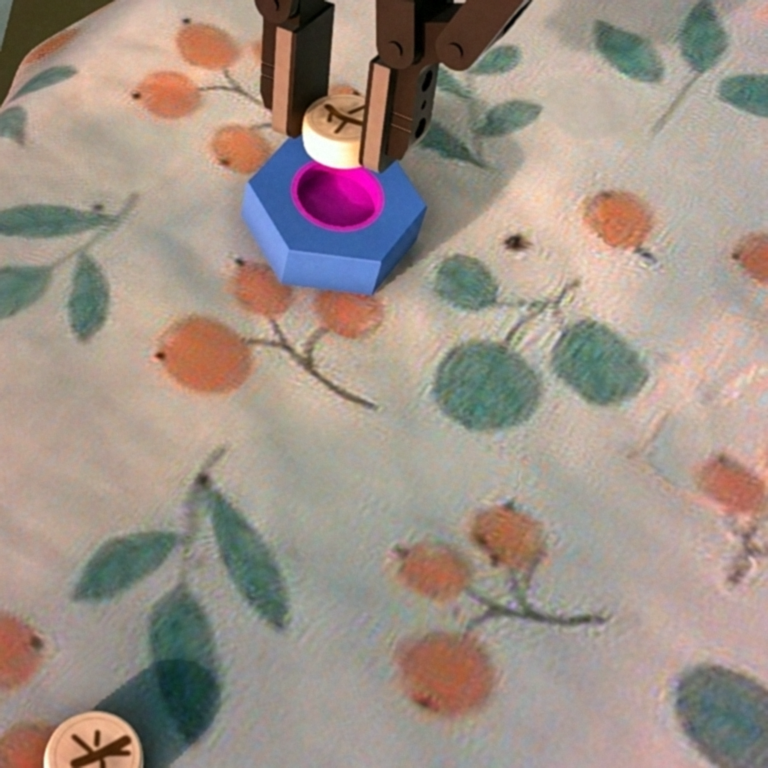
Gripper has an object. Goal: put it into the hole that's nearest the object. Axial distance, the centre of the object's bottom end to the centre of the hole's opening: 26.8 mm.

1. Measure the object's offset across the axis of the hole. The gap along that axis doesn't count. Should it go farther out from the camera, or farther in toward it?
Farther out from the camera, 3.0 mm.
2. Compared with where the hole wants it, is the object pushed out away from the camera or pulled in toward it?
Pulled in
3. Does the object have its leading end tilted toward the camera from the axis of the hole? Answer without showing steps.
yes
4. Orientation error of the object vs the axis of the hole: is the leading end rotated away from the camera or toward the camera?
toward
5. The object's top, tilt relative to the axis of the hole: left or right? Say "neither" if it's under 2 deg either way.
left
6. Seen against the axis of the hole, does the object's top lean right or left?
left
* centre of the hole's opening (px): [337, 193]
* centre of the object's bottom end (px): [343, 144]
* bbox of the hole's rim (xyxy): [296, 162, 378, 226]
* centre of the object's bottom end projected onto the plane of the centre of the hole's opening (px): [330, 199]
